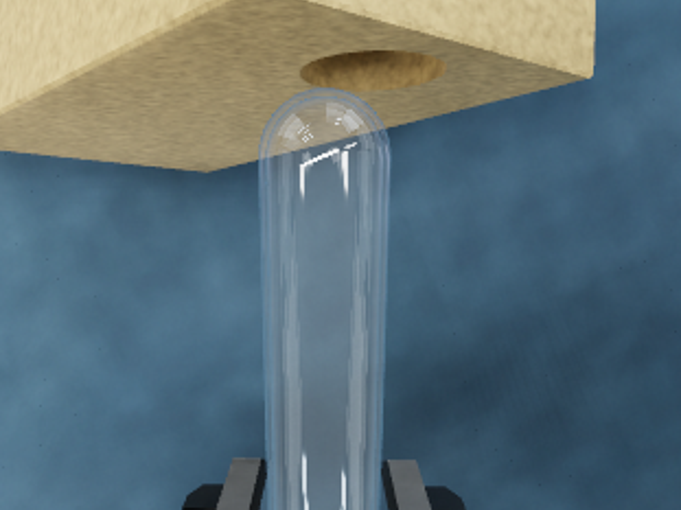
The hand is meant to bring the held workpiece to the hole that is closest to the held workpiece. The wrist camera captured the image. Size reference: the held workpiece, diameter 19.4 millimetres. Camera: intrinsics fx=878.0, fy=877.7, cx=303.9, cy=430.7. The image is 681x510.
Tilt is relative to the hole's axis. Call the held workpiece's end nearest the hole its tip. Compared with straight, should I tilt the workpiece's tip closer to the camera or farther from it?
Farther from the camera.
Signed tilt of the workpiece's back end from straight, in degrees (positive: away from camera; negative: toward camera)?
+16°
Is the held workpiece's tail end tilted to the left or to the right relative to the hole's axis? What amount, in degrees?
left, 1 deg
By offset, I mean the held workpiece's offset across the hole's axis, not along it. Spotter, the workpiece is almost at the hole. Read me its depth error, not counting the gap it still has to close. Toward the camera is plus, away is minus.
+4.2 mm
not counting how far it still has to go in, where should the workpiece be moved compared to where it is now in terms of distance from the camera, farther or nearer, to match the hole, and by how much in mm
farther, 4.2 mm
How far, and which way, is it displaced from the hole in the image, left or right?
6.9 mm left
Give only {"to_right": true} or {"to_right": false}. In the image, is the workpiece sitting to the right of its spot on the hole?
{"to_right": false}
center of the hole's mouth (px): (372, 72)
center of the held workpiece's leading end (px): (324, 87)
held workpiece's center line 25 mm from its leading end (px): (324, 262)
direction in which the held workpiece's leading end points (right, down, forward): [-0.01, -0.92, -0.40]
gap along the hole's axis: 3.0 mm
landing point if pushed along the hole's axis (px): (324, 65)
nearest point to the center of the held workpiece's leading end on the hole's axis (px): (372, 93)
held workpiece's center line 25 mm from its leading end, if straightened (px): (327, 266)
